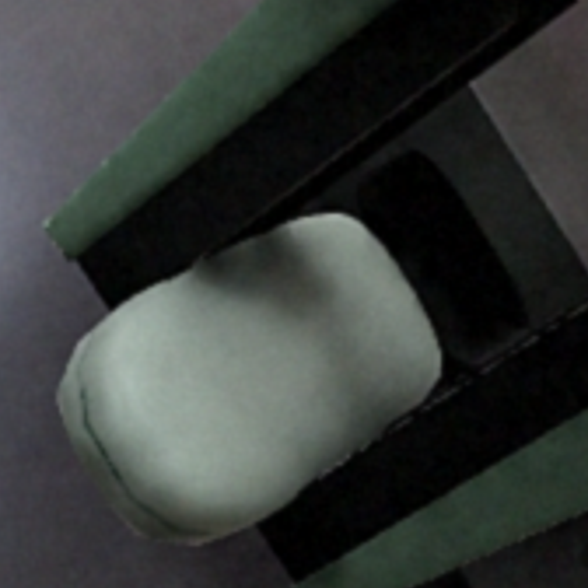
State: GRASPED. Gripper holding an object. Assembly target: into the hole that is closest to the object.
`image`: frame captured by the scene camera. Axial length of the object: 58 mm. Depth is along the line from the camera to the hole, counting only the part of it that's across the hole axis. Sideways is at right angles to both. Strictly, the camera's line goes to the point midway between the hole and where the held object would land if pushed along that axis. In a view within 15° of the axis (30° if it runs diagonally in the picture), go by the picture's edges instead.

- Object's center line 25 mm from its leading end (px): [289, 354]
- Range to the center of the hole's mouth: 21.4 cm

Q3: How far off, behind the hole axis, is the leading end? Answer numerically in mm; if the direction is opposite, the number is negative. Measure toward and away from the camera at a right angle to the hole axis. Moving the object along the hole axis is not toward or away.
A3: 5
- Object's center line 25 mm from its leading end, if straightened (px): [274, 367]
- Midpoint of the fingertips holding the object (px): [241, 384]
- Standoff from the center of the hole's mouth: 3 mm

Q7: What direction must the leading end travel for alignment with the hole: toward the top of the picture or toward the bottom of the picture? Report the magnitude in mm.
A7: 0 mm
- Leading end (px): [396, 290]
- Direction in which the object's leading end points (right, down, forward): [0.55, -0.27, 0.79]
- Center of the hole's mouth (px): [440, 257]

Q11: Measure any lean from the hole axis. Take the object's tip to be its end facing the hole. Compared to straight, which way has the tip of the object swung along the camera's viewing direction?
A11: Away from the camera

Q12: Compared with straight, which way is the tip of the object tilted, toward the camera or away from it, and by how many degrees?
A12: Away from the camera, 6°
